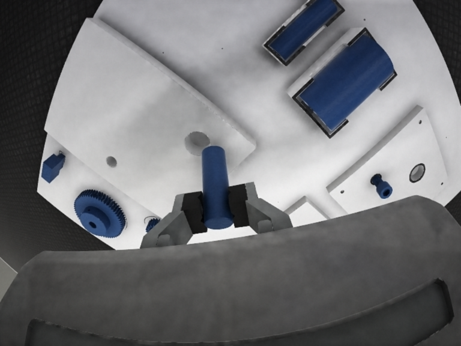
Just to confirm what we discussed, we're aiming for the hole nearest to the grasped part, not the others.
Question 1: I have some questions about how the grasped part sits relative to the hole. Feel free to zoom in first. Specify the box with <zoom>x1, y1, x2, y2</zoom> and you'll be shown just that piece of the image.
<zoom>160, 110, 300, 250</zoom>
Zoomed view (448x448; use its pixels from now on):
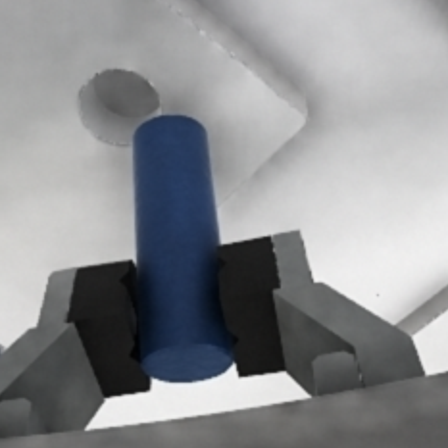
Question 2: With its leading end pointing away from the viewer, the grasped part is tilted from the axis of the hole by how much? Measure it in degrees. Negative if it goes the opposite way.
-18
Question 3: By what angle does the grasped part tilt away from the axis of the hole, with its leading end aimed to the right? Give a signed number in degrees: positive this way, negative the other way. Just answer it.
-15
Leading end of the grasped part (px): x=170, y=139
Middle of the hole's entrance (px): x=119, y=108
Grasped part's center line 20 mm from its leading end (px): x=176, y=220
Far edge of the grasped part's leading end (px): x=157, y=162
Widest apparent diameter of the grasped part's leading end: 76 px
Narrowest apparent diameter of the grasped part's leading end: 50 px
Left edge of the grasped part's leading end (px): x=132, y=134
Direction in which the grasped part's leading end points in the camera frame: [-0.10, -0.81, 0.58]
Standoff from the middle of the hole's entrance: 6.9 mm
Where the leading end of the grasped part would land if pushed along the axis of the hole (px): x=173, y=123
